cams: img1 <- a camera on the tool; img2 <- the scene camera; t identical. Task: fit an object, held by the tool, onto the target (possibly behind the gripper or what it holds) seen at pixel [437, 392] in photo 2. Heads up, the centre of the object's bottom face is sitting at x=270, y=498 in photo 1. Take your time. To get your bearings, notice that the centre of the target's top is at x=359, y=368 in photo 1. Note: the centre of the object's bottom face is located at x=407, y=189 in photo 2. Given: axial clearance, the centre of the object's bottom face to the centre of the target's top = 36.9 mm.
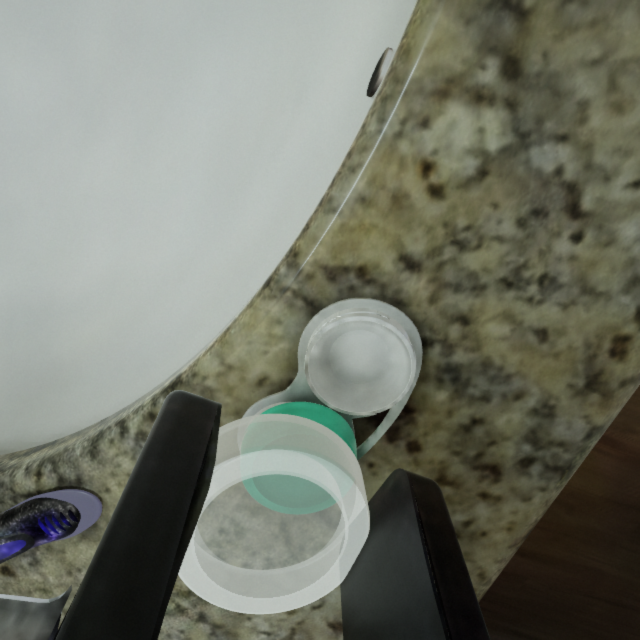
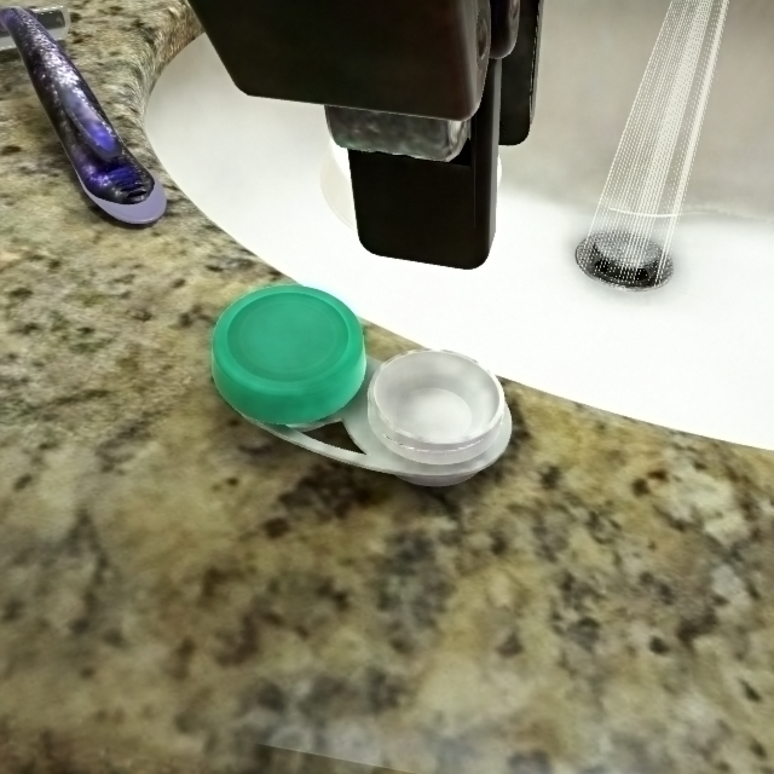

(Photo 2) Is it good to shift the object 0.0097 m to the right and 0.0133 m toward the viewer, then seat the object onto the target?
No. Tilt the object's tail end 8° to the left and 10° away from the viewer, pivoting on its leading end. Then make that move, and push it straight on.
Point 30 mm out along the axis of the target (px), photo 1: x=362, y=447
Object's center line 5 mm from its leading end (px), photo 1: x=271, y=519
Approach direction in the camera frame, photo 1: [0.07, -0.36, 0.93]
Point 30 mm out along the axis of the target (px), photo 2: x=454, y=269
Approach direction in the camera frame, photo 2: [-0.06, 0.72, 0.69]
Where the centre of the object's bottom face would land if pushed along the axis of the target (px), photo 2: x=394, y=343
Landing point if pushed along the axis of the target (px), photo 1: x=296, y=387
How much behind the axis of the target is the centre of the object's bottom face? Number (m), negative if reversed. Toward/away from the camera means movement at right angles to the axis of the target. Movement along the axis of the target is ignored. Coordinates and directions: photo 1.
+0.0070
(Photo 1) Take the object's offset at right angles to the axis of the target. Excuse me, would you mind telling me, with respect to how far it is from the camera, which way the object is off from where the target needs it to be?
Too far from the camera
